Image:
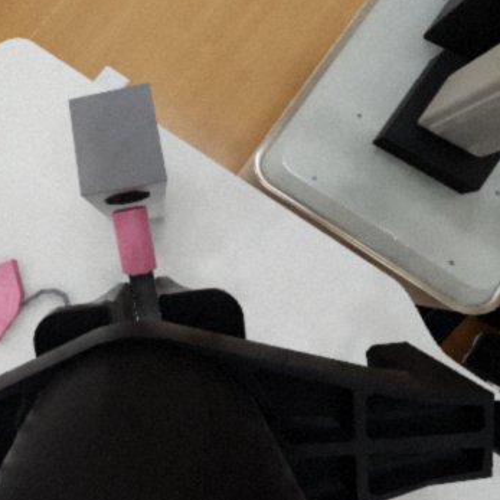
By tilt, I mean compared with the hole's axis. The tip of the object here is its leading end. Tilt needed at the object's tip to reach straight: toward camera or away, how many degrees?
Away, 16°

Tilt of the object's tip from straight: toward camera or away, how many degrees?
Toward, 16°

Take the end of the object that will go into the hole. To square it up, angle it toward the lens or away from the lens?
Away from the lens
